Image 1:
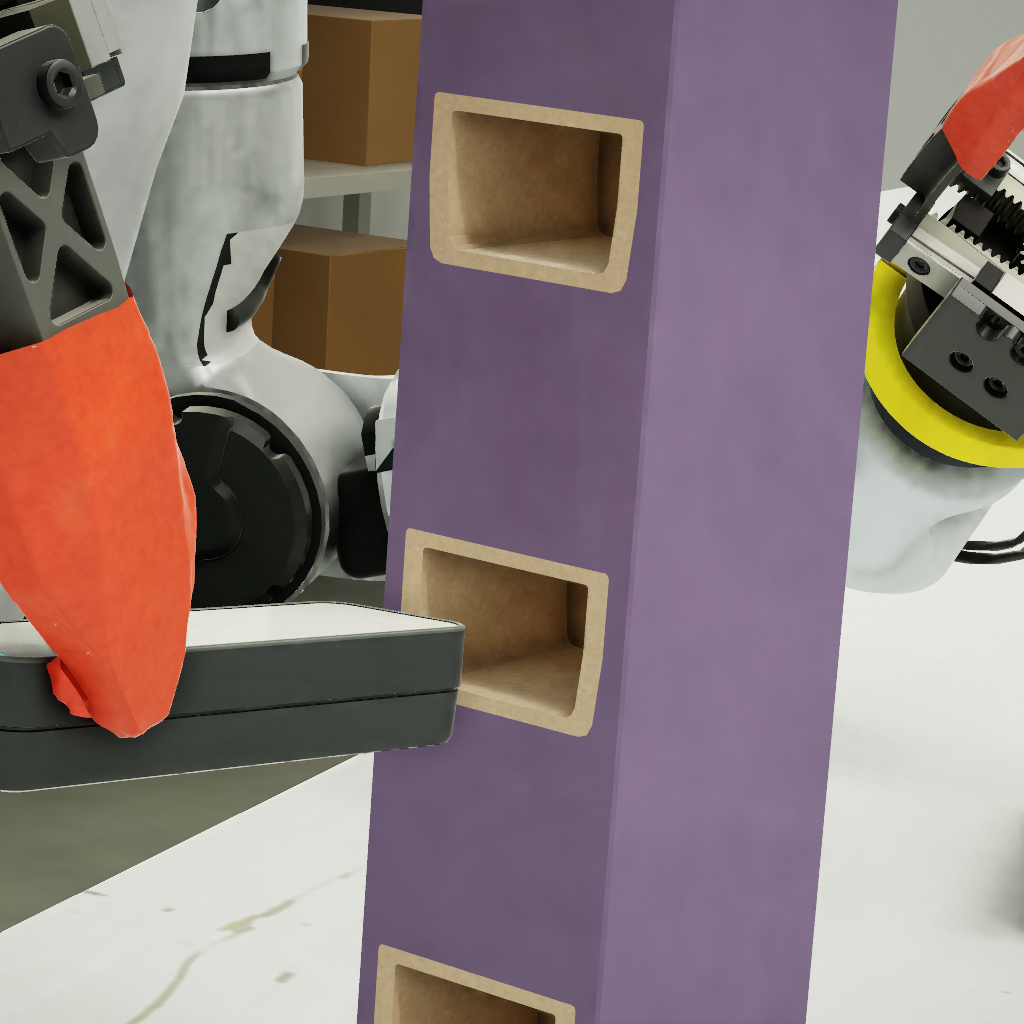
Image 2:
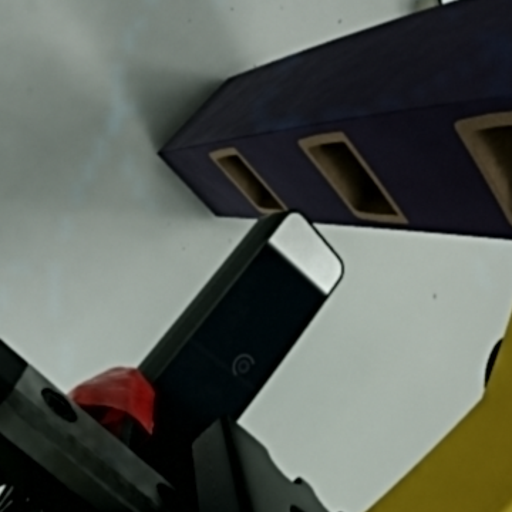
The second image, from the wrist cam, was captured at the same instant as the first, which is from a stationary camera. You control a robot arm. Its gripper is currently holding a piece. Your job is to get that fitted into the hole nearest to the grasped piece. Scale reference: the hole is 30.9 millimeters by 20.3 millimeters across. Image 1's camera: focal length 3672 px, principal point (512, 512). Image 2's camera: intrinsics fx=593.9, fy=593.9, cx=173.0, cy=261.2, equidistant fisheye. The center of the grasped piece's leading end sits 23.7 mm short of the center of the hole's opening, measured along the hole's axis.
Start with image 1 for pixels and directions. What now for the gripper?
Swing the piece's rear end 5° toward the bottom of the picture, pivoting on its leading end. Turn it 4° clockwise, as seen from its rear end. Move the piece 2.1 mm toward the top of the picture. Then slide it straight in.
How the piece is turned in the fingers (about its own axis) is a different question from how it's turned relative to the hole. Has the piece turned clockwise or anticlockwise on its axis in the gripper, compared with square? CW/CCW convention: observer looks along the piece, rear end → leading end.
Clockwise
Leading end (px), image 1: (401, 670)
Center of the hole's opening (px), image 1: (499, 632)
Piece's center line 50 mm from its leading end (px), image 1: (154, 691)
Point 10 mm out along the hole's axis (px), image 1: (457, 642)
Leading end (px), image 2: (306, 237)
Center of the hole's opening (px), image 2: (351, 180)
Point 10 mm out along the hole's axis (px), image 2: (334, 202)
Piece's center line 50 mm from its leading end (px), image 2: (206, 367)
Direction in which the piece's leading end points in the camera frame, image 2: [0.62, -0.73, 0.28]
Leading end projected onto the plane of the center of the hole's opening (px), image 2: (349, 182)
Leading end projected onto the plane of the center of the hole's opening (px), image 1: (503, 646)
